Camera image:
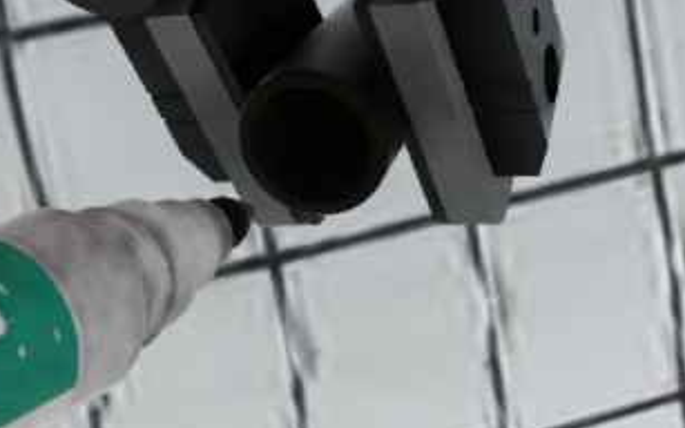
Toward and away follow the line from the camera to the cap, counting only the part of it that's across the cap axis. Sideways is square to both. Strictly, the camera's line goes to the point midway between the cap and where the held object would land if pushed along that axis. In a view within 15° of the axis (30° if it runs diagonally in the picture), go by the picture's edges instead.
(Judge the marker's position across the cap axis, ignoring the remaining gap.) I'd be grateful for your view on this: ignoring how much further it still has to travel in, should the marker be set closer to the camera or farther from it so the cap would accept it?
farther
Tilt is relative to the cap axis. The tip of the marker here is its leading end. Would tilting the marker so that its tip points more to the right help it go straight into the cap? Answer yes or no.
no
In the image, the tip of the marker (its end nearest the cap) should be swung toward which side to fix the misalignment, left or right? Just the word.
left
